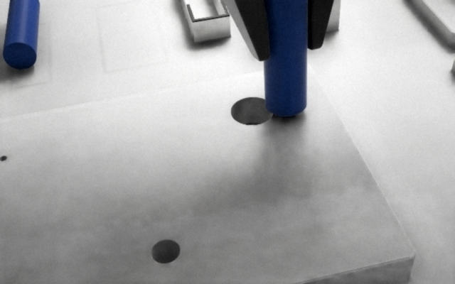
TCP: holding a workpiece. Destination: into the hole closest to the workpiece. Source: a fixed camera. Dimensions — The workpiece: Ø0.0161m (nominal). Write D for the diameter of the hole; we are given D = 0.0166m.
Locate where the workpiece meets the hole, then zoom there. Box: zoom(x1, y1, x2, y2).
zoom(180, 0, 370, 190)
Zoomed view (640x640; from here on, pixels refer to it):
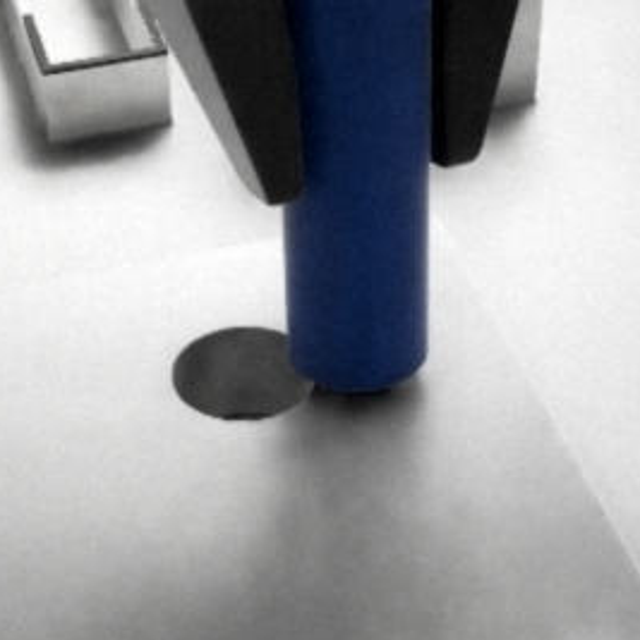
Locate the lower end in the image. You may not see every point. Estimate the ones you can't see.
(357, 352)
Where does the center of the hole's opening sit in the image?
(243, 372)
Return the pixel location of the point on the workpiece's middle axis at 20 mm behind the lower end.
(355, 204)
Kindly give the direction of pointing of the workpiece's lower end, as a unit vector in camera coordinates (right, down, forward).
[0.08, 0.78, 0.63]
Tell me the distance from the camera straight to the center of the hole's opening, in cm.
24.1 cm
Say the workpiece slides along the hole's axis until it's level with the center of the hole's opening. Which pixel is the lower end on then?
(357, 371)
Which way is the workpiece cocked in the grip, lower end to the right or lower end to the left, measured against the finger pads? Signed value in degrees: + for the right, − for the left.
0
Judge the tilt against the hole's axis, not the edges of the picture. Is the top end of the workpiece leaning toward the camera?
No
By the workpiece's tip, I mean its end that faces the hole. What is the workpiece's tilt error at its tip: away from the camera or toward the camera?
The tip is off by 4° toward the camera.
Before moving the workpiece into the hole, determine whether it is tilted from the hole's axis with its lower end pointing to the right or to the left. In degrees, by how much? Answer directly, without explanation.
right, 1°
